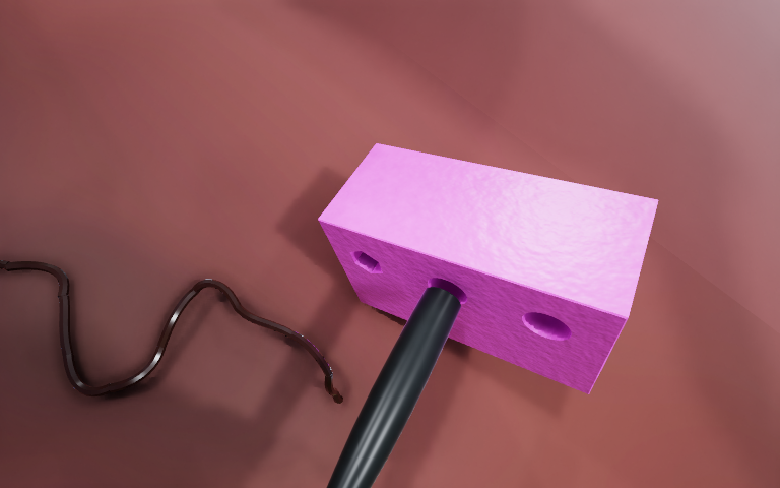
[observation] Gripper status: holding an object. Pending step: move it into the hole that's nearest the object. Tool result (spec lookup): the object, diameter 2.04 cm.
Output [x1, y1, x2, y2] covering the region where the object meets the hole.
[320, 230, 570, 480]
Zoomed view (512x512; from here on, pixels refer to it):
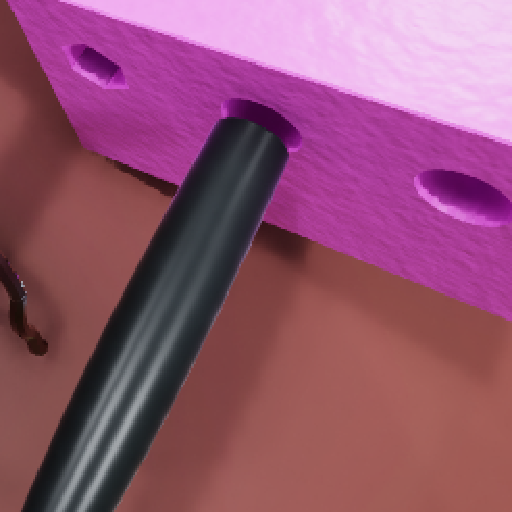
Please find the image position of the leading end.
(252, 139)
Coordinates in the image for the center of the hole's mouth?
(260, 126)
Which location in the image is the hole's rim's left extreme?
(220, 105)
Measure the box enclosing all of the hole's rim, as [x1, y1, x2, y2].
[219, 98, 302, 152]
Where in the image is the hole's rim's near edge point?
(269, 108)
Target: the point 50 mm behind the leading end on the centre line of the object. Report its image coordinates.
(157, 331)
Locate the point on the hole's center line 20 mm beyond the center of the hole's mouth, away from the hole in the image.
(225, 194)
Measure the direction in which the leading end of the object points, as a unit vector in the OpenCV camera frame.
[0.47, -0.76, 0.45]
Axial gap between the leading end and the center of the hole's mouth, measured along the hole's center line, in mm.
5 mm
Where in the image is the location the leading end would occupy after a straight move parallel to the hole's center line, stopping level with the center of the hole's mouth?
(261, 122)
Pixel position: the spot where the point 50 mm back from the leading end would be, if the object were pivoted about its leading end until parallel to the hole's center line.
(154, 329)
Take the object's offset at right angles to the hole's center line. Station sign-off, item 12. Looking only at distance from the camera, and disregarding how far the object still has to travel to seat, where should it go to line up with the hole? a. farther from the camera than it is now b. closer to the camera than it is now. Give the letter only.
a
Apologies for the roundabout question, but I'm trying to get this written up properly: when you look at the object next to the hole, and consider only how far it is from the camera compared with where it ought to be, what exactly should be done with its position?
Move it farther from the camera
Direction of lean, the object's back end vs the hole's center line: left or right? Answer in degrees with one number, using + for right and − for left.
1
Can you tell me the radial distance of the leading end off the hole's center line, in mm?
2 mm
